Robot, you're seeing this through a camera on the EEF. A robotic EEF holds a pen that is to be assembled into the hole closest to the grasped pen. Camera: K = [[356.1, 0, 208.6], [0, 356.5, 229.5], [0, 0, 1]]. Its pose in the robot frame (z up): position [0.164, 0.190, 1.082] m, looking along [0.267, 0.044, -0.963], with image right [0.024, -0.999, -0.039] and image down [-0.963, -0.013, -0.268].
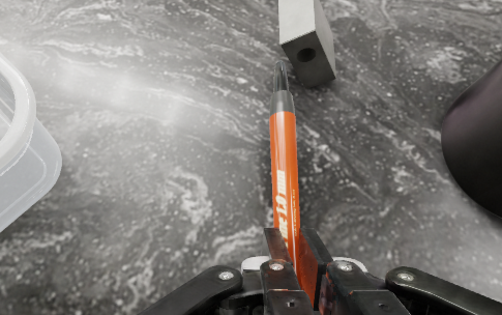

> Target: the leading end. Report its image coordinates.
(279, 61)
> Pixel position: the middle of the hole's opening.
(306, 55)
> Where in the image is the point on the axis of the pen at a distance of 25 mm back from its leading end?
(281, 100)
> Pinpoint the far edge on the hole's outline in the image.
(306, 62)
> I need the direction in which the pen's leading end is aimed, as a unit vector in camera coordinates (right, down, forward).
[0.02, -0.96, 0.27]
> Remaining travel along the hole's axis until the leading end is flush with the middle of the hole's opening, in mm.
6.6 mm
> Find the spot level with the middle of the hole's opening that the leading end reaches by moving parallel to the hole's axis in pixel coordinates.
(279, 51)
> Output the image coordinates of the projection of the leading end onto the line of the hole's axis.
(306, 65)
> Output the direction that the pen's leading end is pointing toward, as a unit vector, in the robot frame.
[1.00, 0.01, 0.00]
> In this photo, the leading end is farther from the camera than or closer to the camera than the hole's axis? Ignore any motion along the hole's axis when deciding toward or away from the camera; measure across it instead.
closer
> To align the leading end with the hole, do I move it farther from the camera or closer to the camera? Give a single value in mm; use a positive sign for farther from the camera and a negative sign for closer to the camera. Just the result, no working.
6.3
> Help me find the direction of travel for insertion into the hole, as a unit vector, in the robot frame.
[1.00, 0.00, 0.00]
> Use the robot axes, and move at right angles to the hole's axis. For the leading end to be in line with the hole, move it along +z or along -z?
-z
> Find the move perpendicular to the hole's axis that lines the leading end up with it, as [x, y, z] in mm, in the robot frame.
[0.0, -15.5, -3.1]
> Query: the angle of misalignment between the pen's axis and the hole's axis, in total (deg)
0
